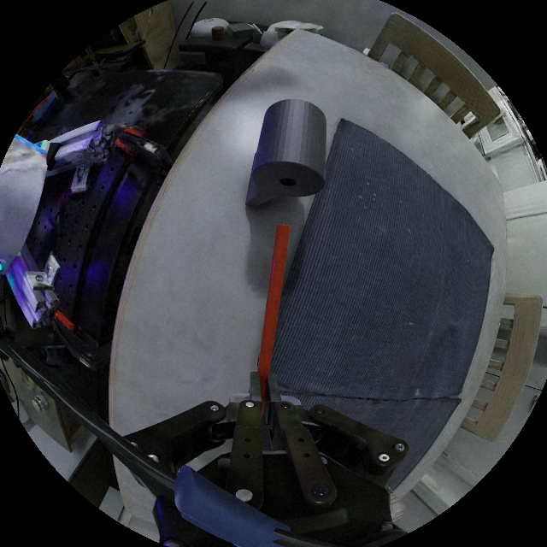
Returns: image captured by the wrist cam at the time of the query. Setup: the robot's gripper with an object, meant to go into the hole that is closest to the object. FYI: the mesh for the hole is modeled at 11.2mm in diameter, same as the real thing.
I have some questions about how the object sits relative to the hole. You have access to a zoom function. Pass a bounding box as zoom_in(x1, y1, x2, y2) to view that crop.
zoom_in(220, 140, 350, 270)
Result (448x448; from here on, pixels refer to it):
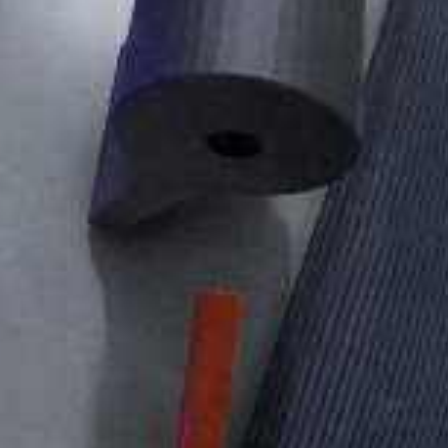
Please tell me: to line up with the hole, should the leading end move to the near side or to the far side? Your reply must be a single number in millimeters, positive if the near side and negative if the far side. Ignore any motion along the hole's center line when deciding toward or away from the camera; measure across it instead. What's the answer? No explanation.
-2.5
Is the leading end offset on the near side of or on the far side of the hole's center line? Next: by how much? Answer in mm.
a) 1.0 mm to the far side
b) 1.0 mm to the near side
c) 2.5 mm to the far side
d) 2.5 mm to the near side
d
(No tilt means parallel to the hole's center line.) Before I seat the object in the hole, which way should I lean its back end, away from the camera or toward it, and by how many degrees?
Toward the camera, by 9 degrees.
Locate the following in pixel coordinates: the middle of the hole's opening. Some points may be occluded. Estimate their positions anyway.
(234, 145)
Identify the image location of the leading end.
(218, 292)
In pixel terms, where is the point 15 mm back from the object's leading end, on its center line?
(207, 375)
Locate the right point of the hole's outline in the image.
(262, 148)
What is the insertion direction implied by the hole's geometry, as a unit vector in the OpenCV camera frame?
[0.12, -0.99, 0.03]
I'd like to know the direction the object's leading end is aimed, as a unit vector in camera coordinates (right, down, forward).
[0.13, -0.98, -0.12]
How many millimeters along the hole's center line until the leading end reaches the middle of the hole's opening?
31.4 mm
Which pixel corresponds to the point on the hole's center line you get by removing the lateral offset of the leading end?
(216, 296)
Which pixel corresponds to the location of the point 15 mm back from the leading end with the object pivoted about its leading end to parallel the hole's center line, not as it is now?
(208, 374)
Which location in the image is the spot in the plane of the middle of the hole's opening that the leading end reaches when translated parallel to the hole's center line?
(237, 139)
